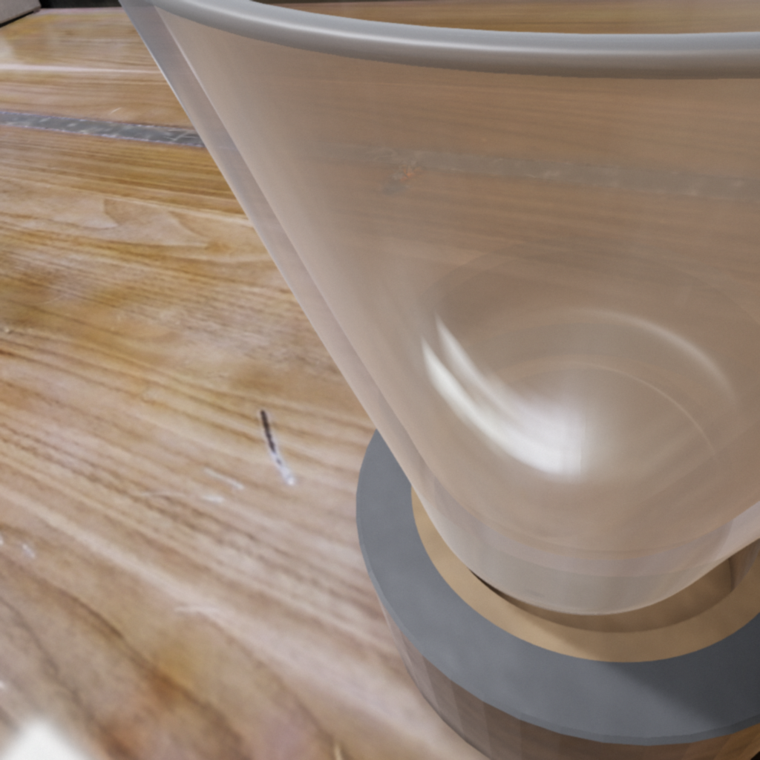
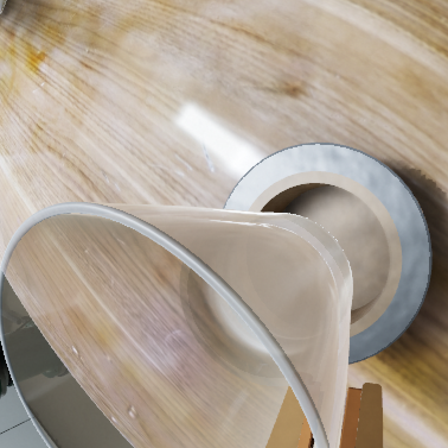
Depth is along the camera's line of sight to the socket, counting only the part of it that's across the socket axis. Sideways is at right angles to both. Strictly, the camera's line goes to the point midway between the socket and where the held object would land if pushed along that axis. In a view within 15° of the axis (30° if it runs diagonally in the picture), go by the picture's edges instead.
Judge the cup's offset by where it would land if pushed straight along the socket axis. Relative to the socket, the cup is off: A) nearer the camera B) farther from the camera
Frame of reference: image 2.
B
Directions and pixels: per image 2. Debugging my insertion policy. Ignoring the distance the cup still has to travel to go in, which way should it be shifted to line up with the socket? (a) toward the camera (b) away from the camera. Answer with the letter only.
a
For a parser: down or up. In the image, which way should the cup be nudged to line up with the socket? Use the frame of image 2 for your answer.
up
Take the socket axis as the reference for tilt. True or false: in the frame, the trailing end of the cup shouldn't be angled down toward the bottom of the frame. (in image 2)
True
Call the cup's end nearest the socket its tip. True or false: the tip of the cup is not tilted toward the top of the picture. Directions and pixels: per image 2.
False
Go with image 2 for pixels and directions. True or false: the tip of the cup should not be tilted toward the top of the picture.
True
